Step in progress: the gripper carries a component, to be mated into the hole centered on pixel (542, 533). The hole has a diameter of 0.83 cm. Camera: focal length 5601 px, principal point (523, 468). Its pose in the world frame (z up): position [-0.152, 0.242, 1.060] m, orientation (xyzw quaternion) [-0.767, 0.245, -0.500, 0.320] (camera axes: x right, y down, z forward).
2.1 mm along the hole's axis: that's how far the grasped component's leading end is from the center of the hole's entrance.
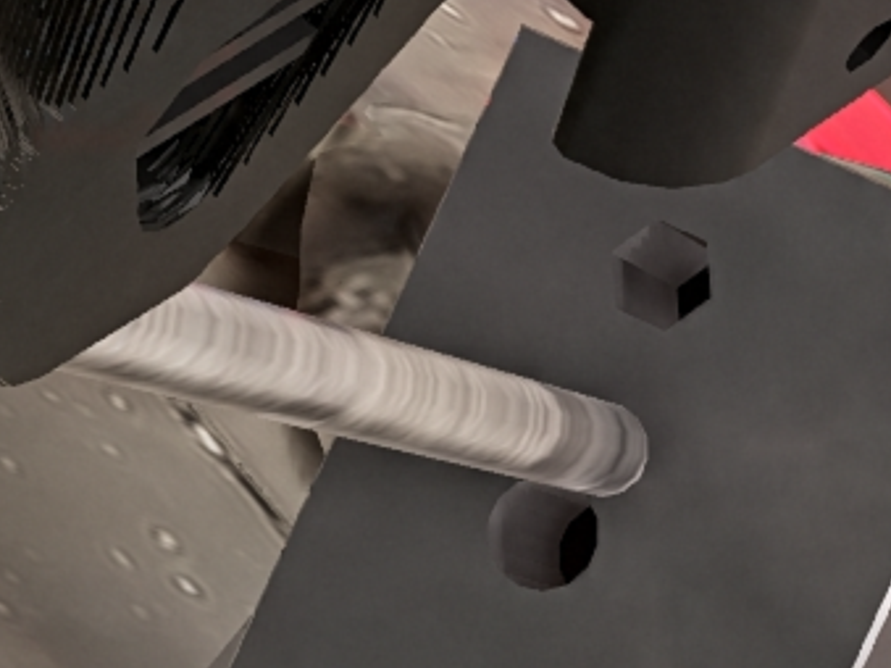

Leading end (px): (602, 449)
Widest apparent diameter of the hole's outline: 116 px
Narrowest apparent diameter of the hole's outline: 110 px
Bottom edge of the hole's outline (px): (542, 591)
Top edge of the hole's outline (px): (542, 475)
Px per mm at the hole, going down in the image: 13.9
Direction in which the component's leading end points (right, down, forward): [0.30, 0.07, 0.95]
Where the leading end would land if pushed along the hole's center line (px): (609, 452)
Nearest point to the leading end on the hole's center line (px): (535, 530)
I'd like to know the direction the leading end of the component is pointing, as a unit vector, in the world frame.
[0.99, -0.02, -0.15]
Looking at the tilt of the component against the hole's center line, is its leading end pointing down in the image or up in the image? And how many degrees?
Up, 1.2°
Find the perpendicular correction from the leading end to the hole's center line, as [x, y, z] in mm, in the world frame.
[-1.5, -0.4, -7.4]
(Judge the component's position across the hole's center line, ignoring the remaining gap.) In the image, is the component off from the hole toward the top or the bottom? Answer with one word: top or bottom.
top
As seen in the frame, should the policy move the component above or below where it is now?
Below
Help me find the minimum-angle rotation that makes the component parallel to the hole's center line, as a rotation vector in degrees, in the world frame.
[0, 3, 1]
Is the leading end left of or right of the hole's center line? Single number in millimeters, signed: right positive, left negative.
5.0
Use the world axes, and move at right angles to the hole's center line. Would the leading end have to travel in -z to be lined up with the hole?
Yes
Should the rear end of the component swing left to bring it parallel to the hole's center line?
No
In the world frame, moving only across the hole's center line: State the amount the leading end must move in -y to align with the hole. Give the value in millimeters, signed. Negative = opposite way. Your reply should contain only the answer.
0.4
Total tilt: 2.9°
